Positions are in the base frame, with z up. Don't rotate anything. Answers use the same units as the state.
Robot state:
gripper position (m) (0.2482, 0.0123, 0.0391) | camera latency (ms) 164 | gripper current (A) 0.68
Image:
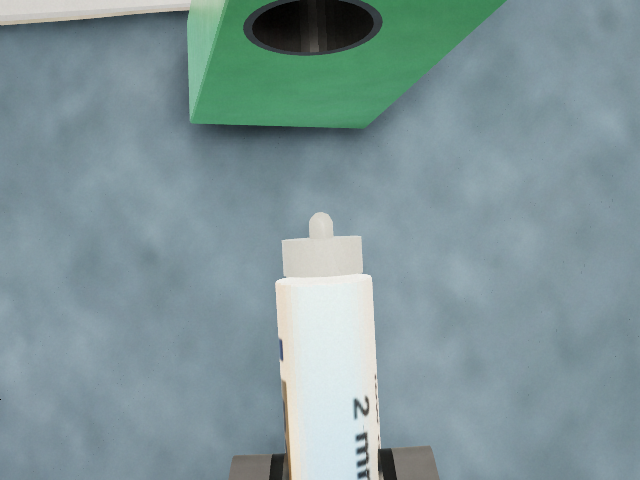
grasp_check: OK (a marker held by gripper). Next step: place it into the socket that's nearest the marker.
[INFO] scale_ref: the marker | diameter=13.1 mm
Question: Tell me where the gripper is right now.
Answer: (0.2482, 0.0123, 0.0391)
